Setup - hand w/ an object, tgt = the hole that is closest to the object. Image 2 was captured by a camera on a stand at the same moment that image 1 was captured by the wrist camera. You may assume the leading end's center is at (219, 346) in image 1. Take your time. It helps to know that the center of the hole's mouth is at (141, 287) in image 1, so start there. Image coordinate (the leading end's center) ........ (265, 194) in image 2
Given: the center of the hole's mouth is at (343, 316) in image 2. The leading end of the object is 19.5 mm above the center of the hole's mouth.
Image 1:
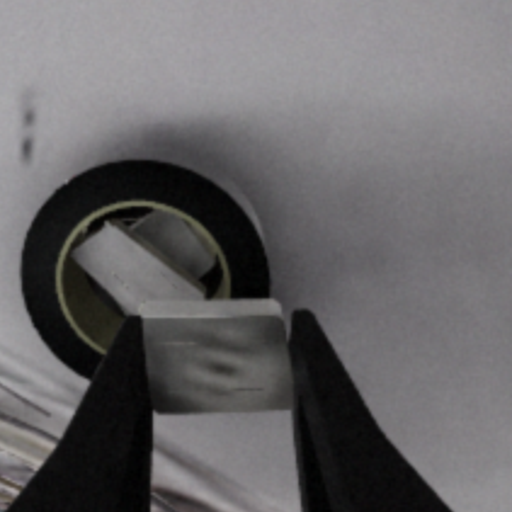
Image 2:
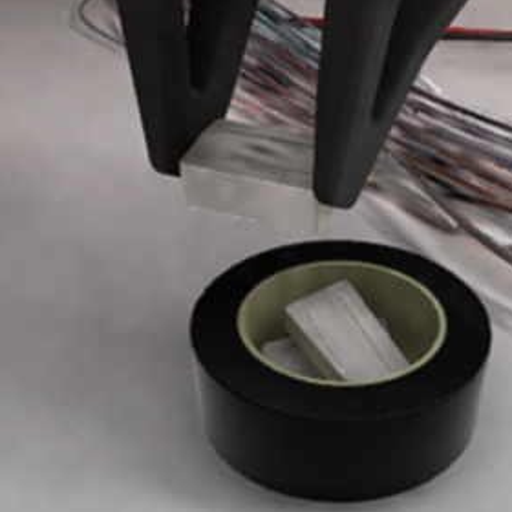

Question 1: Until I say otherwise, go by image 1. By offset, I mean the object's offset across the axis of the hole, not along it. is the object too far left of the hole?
no
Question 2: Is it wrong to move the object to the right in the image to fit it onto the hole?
Yes
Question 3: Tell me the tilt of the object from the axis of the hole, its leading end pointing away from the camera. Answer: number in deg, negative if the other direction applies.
+1
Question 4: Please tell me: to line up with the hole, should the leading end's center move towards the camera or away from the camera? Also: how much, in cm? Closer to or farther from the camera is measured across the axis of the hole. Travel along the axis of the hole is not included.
towards, 0.10 cm
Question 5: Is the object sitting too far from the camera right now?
Yes
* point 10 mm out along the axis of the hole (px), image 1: (135, 304)
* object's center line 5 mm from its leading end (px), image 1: (220, 357)
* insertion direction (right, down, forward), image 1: [-0.01, -0.23, 0.97]
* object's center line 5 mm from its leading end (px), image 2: (263, 169)
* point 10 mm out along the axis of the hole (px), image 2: (344, 272)
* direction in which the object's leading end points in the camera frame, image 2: [-0.06, 0.76, 0.64]
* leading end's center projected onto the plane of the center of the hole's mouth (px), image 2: (269, 282)
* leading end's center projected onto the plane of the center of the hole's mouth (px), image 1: (220, 307)
